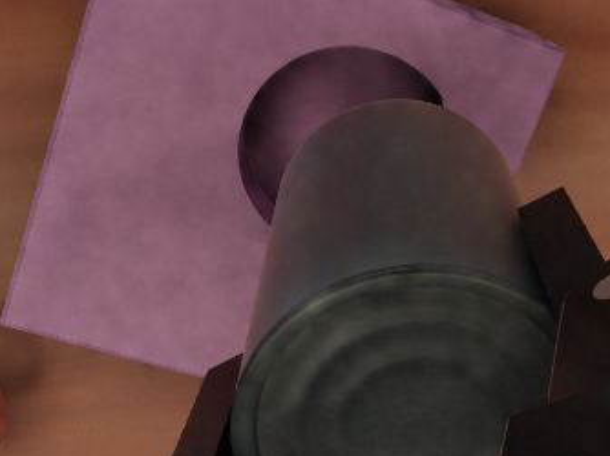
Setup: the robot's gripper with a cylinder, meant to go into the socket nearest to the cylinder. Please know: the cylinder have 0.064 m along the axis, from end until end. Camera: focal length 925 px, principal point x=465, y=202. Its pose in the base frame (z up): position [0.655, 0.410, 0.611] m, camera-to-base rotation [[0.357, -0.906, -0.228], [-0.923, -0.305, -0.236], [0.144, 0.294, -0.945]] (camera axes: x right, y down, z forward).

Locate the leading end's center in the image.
x=398, y=212
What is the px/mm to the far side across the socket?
4.8
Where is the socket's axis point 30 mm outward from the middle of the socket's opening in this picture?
x=354, y=198
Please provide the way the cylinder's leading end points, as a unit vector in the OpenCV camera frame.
[-0.11, -0.39, 0.91]
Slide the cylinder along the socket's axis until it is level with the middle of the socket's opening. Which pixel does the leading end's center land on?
x=389, y=176
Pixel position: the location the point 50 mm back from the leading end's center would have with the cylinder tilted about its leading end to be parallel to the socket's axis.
x=427, y=332
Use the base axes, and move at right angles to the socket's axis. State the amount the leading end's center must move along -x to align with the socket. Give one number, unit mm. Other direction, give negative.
-1.5
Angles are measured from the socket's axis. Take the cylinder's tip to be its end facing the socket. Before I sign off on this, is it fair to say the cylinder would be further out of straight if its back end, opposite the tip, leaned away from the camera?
Yes
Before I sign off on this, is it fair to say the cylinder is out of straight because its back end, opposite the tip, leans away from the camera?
Yes
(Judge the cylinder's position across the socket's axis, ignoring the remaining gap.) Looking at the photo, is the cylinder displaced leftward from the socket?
No
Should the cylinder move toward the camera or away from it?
toward
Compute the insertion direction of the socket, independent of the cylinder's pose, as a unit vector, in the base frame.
[0.00, 0.00, -1.00]
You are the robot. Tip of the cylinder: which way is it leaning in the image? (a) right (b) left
a
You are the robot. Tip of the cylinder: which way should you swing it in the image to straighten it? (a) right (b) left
b
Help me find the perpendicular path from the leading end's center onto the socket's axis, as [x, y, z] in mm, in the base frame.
[1.5, 9.0, 0.0]
